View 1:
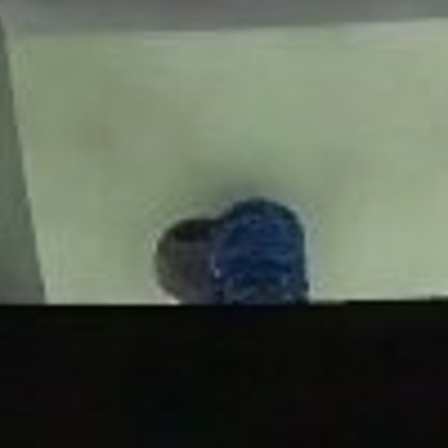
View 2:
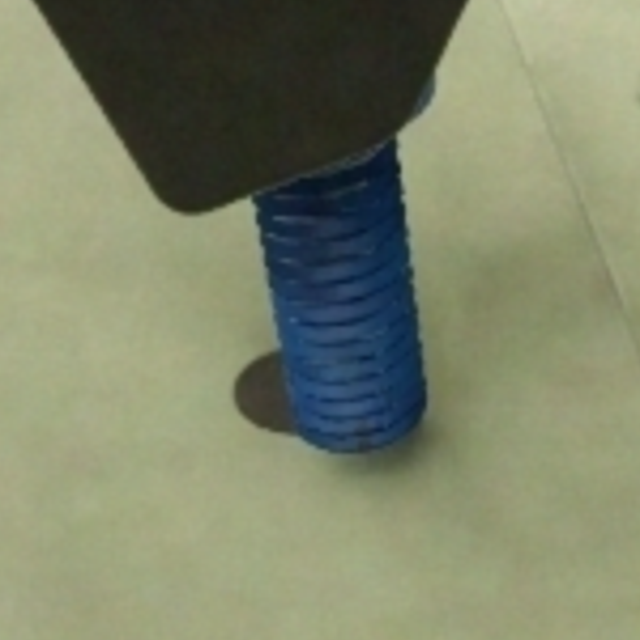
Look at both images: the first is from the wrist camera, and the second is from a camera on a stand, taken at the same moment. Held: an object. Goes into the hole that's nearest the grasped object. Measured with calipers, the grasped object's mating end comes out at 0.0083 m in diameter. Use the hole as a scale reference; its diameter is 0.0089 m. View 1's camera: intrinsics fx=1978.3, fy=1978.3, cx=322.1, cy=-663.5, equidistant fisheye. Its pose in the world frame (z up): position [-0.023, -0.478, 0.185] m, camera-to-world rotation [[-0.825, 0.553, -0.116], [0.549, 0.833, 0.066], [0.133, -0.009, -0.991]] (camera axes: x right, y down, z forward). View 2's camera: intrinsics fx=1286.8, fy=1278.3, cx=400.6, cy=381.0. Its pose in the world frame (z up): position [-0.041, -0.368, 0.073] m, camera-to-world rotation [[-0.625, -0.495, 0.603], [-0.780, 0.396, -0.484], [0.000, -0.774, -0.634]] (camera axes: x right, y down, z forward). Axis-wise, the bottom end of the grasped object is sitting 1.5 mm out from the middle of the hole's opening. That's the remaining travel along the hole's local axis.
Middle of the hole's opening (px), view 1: [203, 262]
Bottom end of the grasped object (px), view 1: [256, 235]
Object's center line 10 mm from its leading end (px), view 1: [259, 294]
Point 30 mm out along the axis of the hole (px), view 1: [233, 429]
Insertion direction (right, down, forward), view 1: [-0.13, 0.01, 0.99]
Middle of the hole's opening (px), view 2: [304, 386]
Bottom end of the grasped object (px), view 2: [360, 413]
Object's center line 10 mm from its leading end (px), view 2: [338, 273]
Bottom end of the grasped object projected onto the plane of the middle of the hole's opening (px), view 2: [361, 431]
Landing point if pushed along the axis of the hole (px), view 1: [254, 228]

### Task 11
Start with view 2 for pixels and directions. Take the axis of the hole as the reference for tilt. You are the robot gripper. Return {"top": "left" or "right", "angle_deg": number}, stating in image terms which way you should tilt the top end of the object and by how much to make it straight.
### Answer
{"top": "right", "angle_deg": 6}

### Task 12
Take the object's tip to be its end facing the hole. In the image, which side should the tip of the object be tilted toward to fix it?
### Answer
Left

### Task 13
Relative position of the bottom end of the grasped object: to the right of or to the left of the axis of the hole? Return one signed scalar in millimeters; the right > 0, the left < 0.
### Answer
3

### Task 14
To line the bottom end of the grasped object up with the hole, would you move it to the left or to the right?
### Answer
Left

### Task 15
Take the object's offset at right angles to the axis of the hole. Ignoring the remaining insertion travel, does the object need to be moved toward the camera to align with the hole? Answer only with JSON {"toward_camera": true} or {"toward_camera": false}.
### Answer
{"toward_camera": false}

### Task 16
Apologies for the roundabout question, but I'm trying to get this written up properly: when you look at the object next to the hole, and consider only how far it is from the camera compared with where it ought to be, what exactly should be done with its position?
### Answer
Move it farther from the camera

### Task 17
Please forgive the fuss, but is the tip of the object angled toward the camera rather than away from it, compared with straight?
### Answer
Yes

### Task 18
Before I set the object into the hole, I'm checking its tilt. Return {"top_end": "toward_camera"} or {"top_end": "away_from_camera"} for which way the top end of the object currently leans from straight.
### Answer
{"top_end": "away_from_camera"}
